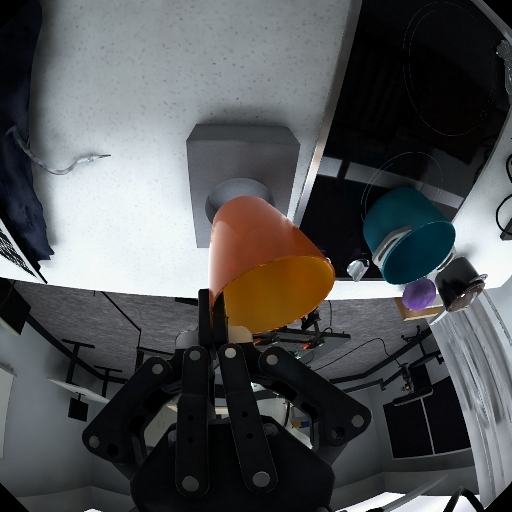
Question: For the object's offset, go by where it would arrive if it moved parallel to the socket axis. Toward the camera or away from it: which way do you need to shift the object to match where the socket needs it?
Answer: Away
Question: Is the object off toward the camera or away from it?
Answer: toward
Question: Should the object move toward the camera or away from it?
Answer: away
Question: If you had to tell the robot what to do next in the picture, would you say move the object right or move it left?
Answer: I'd say move it left.
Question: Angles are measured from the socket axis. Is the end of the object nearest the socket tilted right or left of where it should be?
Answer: left
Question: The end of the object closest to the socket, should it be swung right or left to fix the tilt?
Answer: It should be swung right.
